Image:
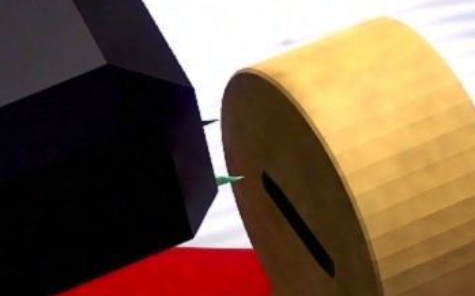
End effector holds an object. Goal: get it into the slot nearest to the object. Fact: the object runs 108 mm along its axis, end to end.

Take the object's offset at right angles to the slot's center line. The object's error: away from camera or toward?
Away from the camera.
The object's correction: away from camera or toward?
Toward the camera.
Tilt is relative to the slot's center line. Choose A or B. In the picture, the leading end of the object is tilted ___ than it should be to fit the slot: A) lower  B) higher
A
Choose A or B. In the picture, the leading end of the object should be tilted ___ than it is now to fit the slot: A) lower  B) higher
B
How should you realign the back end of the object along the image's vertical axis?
Tilt it down
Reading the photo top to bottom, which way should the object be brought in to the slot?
Toward the bottom
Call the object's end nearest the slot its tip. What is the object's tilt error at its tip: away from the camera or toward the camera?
The tip is off by 2° away from the camera.
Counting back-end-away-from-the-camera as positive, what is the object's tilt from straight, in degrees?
-2 degrees
